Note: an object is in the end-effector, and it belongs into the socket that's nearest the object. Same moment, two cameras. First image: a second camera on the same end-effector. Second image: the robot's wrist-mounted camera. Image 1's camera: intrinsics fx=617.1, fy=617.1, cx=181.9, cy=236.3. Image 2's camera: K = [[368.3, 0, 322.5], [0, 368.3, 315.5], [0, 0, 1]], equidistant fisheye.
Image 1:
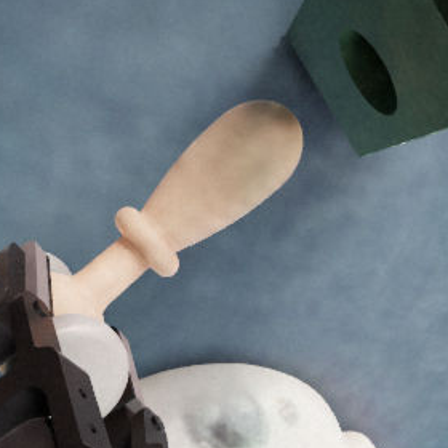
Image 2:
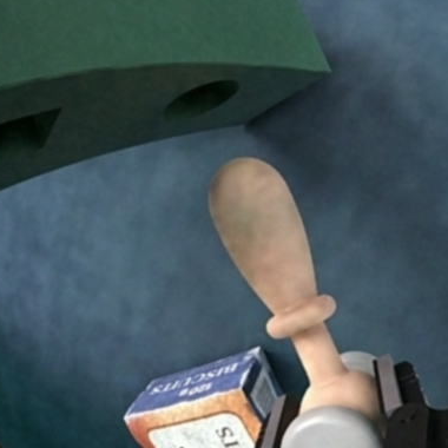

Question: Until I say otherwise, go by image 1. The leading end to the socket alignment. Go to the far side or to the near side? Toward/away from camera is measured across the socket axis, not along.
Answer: near side
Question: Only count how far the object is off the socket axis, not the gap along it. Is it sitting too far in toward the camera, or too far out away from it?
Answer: Too far out away from it
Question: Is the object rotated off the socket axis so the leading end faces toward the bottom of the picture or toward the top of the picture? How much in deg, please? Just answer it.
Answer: up, 9°
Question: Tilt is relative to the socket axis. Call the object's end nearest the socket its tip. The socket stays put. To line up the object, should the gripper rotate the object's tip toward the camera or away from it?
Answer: Rotate the tip 10° toward the camera.
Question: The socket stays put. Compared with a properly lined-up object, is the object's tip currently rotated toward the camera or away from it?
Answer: The tip is rotated 10° away from the camera.
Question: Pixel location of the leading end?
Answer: (291, 116)
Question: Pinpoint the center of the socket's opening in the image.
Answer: (367, 73)
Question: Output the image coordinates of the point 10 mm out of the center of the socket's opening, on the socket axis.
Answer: (341, 88)
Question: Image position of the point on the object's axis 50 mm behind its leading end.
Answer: (183, 209)
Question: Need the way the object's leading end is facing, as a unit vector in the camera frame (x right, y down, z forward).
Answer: [0.75, -0.65, 0.13]
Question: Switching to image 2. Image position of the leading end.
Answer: (232, 162)
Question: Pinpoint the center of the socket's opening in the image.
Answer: (200, 101)
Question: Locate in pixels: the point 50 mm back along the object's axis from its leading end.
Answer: (283, 277)
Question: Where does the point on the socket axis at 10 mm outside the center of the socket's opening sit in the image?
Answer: (209, 122)
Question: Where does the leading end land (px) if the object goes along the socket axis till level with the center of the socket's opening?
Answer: (207, 102)
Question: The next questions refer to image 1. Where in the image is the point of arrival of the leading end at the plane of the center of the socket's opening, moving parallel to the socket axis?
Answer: (361, 73)
